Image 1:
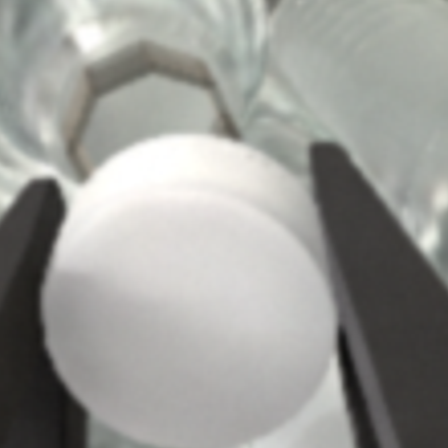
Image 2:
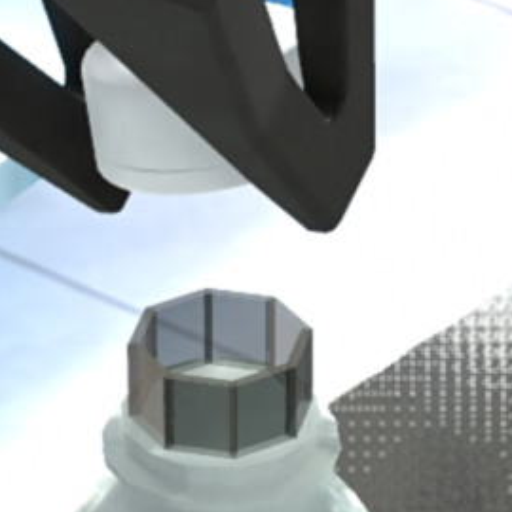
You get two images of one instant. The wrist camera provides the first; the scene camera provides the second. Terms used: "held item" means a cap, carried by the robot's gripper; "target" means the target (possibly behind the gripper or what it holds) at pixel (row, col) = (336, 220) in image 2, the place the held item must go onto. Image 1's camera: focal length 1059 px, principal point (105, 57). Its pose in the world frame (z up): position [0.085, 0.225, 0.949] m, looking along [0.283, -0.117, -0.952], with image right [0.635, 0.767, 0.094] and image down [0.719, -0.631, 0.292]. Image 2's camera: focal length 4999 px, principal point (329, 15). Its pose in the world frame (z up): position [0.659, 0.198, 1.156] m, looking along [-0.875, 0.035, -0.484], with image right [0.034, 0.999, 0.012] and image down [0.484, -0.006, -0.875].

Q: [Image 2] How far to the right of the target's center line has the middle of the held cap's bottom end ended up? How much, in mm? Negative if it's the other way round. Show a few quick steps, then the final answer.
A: Leading end at (214, 149), target at (220, 336)
Gap along the axis ≈ 27.7 mm
Pushed straight on, it lands at (214, 342)
Its miss has a component of 6.7 px to the left
Scale that way ≈ 8.08 px/mm
Offset = 6.7 / 8.08 = 0.8 mm
=> -0.8
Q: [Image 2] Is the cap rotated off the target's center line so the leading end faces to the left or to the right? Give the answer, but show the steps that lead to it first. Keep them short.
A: Leading end at (214, 149)
10 mm back along its center line: (200, 72)
If it were straight, that would be at (214, 77)
The difference has a component of 13.7 px to the left
At about 8.33 px/mm, that's 13.7 / 8.33 = 1.6 mm
Its rear end leans asin(1.6 / 10) = 9° that way, so its leading end points to the right
=> right
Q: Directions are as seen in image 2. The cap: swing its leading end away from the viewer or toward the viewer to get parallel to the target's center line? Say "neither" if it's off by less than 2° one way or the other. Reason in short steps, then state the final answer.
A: Leading end at (214, 149)
10 mm back along its center line: (200, 72)
If it were straight, that would be at (214, 77)
The difference has a component of 6.4 px away from the viewer
At about 4.12 px/mm, that's 6.4 / 4.12 = 1.6 mm
Its rear end leans asin(1.6 / 10) = 9° that way, so its leading end points toward the viewer
=> away
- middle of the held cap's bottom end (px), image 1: (194, 258)
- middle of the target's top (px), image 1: (155, 146)
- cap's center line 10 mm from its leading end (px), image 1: (188, 305)
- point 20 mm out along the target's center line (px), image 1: (180, 213)
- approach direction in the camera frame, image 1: [-0.09, -0.29, 0.95]
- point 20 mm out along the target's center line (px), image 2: (220, 198)
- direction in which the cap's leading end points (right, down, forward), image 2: [0.16, 0.93, 0.34]
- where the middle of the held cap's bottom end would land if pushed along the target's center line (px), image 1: (157, 158)
